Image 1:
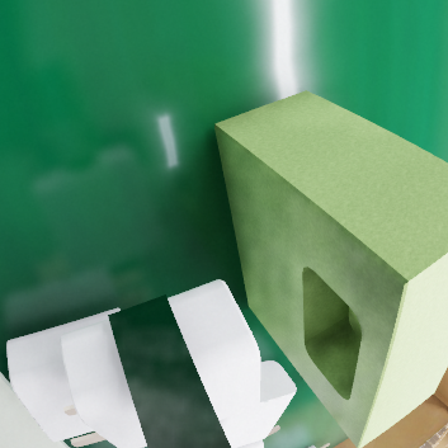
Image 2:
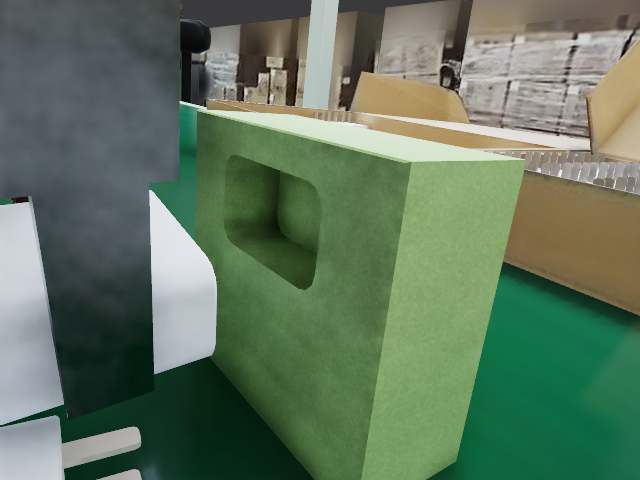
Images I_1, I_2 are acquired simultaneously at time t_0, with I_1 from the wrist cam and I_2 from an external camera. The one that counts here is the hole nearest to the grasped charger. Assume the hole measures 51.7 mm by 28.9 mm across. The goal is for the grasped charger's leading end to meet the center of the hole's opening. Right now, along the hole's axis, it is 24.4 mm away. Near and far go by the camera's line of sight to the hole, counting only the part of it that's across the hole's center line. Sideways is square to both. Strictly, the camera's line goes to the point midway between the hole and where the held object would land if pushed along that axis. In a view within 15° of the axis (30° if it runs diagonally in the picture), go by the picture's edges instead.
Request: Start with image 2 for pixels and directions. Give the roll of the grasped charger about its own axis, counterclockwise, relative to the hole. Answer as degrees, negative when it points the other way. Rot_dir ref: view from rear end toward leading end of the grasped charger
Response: -9.2
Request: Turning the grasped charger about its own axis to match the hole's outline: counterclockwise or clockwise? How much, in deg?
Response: counterclockwise, 9.2°
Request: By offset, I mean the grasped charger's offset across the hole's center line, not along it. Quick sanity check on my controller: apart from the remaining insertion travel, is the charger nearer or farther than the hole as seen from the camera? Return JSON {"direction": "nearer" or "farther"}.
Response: {"direction": "farther"}
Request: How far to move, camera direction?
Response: 6.0 mm toward the camera.
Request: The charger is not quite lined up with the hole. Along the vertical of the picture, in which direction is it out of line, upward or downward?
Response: Downward
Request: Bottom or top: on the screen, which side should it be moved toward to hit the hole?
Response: top
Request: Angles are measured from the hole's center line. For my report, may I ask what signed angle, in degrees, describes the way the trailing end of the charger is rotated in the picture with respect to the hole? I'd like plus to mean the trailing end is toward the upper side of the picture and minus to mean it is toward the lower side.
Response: -4.0°
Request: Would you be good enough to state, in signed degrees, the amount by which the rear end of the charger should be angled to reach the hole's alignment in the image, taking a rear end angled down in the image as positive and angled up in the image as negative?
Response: -4.0°
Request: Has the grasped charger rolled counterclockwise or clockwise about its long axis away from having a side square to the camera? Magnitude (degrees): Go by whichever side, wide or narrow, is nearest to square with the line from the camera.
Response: clockwise, 33.6°
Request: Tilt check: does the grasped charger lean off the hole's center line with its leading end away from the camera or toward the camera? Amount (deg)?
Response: toward, 2.9°
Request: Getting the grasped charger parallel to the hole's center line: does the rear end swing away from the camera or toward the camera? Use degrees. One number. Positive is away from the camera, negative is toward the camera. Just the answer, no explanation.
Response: -2.9
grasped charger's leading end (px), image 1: [242, 347]
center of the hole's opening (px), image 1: [328, 339]
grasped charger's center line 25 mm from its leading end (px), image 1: [168, 376]
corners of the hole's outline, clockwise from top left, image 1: [301, 258], [364, 321], [348, 406], [304, 351]
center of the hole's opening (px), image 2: [264, 216]
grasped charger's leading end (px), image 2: [178, 265]
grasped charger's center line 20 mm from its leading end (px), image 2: [97, 282]
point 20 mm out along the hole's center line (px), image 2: [197, 222]
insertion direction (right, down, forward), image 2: [0.80, -0.11, 0.59]
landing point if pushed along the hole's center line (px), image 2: [258, 253]
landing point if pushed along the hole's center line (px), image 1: [307, 312]
